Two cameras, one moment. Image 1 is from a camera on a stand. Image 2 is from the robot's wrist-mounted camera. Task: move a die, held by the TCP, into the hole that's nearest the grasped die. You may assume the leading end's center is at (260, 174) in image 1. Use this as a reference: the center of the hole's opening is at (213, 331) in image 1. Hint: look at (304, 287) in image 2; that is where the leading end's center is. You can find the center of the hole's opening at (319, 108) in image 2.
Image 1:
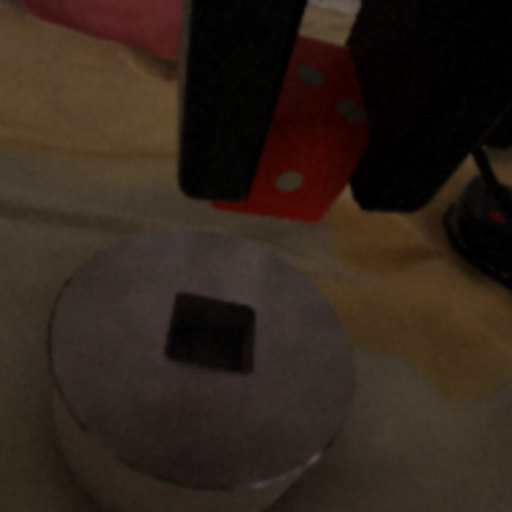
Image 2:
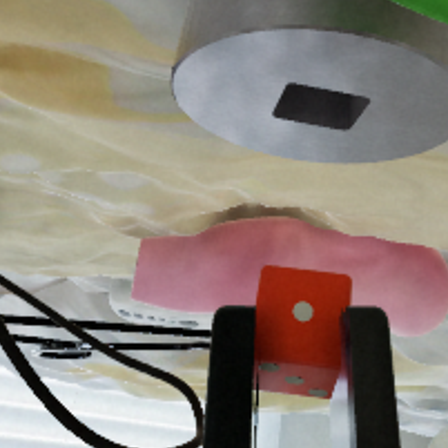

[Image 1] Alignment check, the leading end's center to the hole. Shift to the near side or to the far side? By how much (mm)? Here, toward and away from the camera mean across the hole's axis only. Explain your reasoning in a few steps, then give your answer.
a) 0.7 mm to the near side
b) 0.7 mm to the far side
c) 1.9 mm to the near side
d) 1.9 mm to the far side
Image 1: leading end at (260, 174), hole at (213, 331)
Image 2: leading end at (304, 287), hole at (319, 108)
Let g be the gap along the axis, d the offset away from image 1's camera, and s the offset to the right in image 1
s ≈ -1.1 mm
In image 1 it looks 22.2 mm out along the axis: 0.62 g + 0.78 d + 0.01 s = 22.2
In image 2 it looks 31.0 mm out along the axis: 0.9 g + 0.4 d - 0.16 s = 31.0
Solving: g = 33.4 mm, d = 1.9 mm
So: c
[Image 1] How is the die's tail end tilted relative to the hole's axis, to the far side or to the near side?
near side
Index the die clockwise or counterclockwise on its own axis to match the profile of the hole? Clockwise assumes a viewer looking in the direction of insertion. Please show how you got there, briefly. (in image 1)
Across its leading end, its midline runs from (205, 165) to (312, 183)
Matched to the hole, that would run from (206, 157) to (312, 190)
So it's rolled about 10° counterclockwise
So: clockwise
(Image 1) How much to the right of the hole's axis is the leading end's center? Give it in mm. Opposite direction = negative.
-1.1
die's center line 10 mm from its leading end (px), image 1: (289, 116)
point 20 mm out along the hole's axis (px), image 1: (240, 256)
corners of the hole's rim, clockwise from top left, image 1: (176, 290), (255, 307), (253, 376), (163, 359)
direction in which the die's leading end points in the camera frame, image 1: [-0.28, 0.42, 0.86]
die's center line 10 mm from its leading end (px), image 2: (298, 345)
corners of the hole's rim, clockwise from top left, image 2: (287, 81), (373, 98), (348, 131), (270, 117)
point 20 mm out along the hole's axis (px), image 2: (310, 208)
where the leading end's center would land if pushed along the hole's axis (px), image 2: (321, 112)
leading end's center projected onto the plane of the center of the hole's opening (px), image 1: (210, 322)
